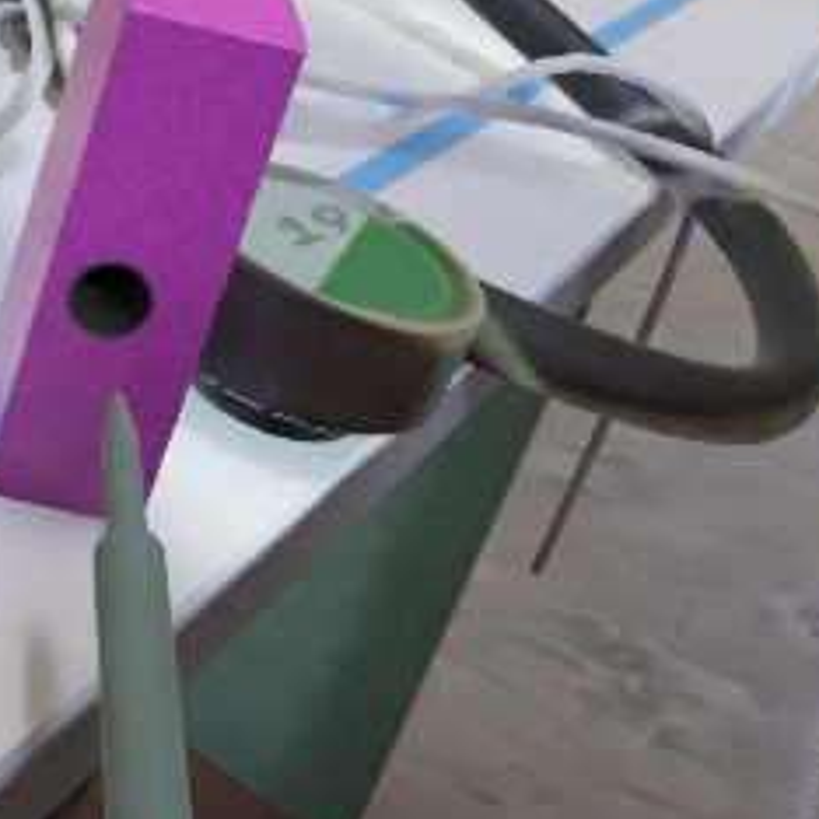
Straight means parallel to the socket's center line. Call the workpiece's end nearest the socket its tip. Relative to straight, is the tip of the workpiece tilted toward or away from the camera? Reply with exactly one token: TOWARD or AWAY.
TOWARD
